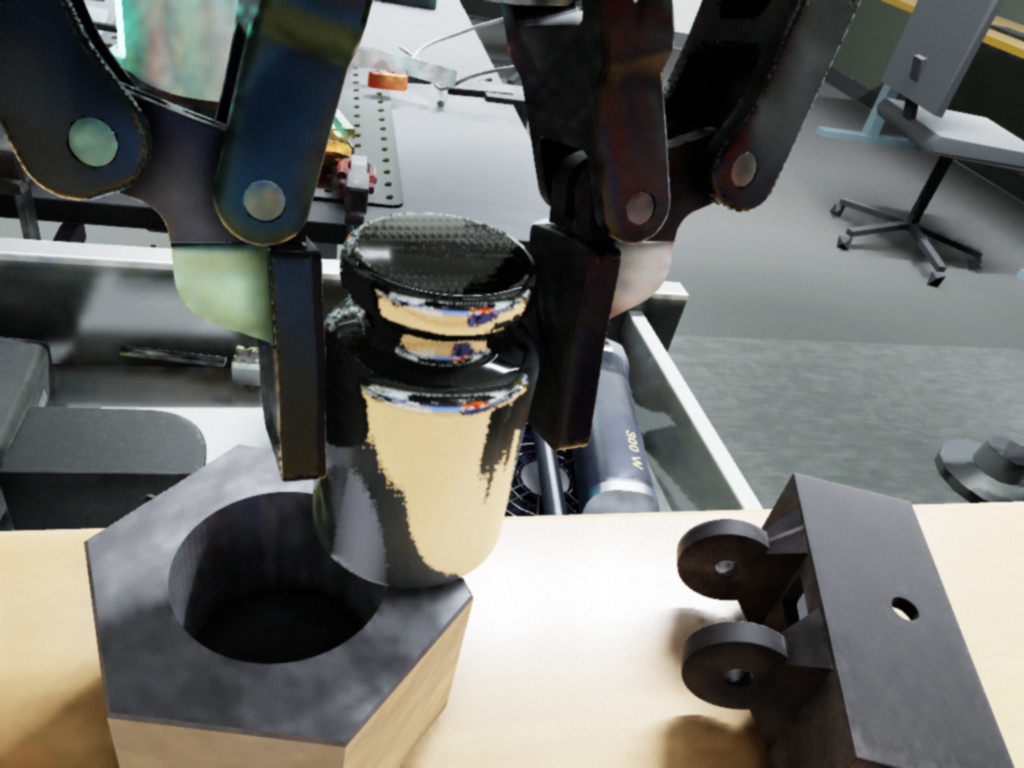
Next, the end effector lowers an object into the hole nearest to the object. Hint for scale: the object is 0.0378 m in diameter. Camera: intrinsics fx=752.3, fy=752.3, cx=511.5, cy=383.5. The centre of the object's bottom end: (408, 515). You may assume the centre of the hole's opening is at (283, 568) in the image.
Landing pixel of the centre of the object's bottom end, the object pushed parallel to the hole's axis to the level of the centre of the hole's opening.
(408, 517)

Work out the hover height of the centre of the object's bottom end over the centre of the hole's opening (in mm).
0.6

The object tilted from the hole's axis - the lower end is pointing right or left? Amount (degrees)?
1° right

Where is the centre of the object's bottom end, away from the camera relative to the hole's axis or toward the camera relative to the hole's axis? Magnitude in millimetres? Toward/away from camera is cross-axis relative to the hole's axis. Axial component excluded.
13.8 mm away

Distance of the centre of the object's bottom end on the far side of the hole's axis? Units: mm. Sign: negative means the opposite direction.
13.8

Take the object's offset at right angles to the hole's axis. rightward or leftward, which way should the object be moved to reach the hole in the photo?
leftward

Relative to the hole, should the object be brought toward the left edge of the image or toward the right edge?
It should be brought toward the left edge.

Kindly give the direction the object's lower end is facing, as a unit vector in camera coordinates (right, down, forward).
[-0.17, 0.80, 0.57]

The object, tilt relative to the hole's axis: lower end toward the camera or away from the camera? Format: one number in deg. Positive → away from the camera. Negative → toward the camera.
-1

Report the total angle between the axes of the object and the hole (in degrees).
2
